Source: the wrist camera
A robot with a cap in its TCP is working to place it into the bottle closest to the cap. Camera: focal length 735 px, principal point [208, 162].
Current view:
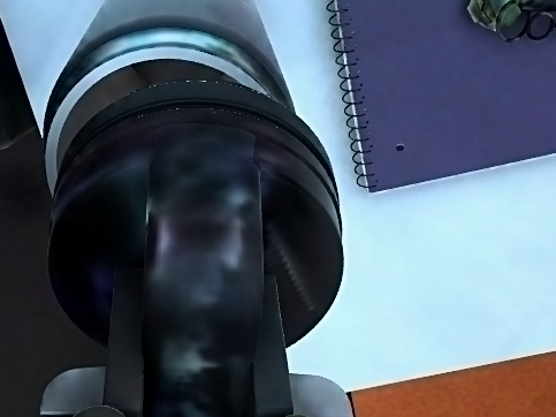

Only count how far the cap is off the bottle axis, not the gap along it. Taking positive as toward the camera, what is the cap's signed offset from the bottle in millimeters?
+3.3 mm
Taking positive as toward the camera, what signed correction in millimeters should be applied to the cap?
-3.3 mm
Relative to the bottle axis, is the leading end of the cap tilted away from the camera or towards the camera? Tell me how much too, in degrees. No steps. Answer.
13° towards
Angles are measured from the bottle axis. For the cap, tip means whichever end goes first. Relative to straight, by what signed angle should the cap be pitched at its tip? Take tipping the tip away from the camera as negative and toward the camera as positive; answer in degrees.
-13°
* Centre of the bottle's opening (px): [169, 168]
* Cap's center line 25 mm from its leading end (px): [196, 242]
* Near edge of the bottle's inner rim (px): [172, 57]
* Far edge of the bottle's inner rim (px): [165, 266]
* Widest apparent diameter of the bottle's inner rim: 226 px
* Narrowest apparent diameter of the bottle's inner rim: 206 px
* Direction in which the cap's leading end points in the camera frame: [-0.01, -0.59, 0.81]
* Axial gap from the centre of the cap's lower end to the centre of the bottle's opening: 17.7 mm
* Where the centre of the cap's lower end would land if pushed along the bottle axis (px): [196, 159]
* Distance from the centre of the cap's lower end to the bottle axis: 9.0 mm
